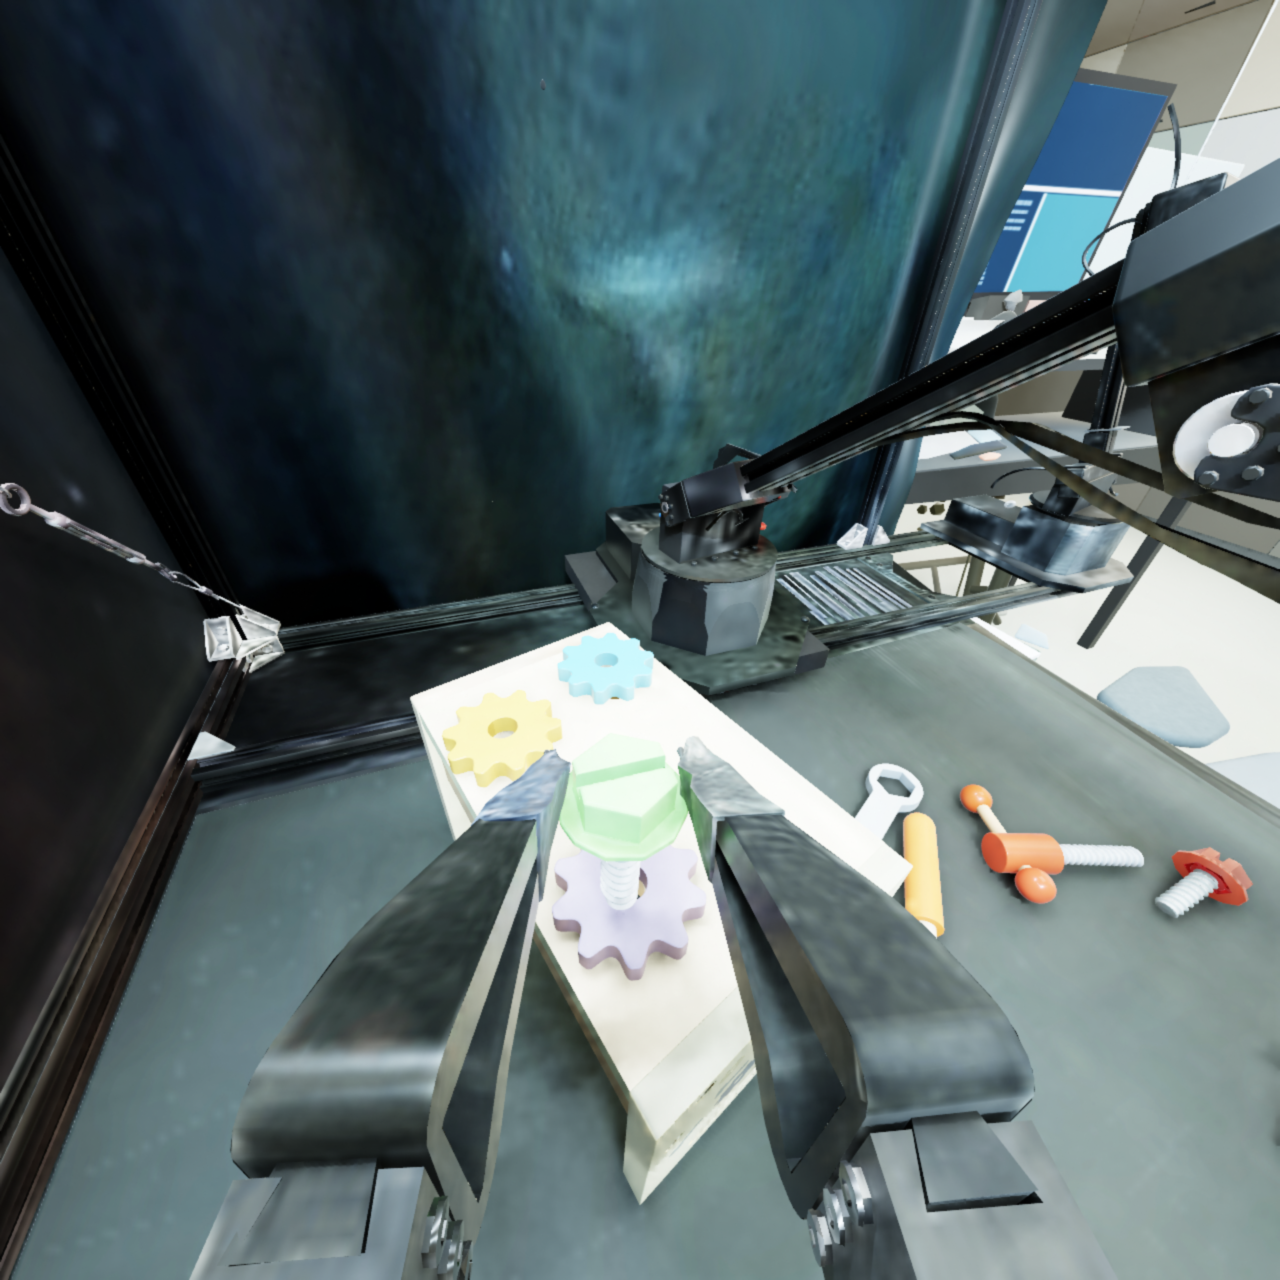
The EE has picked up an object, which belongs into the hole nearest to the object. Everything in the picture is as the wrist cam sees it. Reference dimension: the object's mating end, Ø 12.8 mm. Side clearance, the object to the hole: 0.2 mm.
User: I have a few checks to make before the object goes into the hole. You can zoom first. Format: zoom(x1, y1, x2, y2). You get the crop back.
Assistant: zoom(510, 770, 750, 1010)
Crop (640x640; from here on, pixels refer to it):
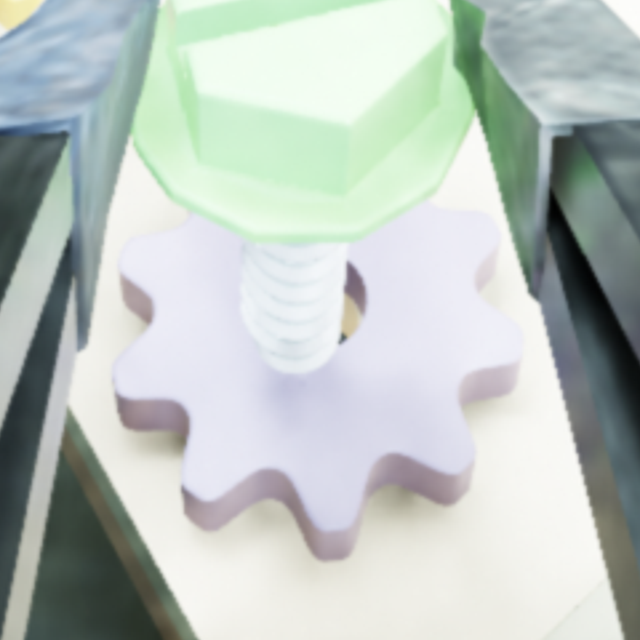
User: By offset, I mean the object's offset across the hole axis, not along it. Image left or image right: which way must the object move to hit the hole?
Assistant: Image right
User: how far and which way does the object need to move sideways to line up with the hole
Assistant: 2.4 mm right
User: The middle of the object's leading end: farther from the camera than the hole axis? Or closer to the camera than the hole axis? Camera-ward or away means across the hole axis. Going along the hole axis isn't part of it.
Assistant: Closer
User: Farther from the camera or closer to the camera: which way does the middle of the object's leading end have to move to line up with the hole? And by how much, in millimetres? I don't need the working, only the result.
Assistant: 8.9 mm farther
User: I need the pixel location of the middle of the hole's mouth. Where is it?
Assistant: (315, 297)
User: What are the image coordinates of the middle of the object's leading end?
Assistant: (295, 328)
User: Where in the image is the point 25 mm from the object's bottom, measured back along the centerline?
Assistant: (301, 211)
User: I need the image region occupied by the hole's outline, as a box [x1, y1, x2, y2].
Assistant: [264, 249, 366, 349]
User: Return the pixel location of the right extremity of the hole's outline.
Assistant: (367, 297)
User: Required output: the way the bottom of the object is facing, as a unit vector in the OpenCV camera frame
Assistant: [-0.05, 0.81, 0.58]
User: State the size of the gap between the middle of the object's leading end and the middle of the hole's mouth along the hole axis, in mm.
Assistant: 9.1
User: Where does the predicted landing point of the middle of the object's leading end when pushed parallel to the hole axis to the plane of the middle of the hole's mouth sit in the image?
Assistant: (295, 367)
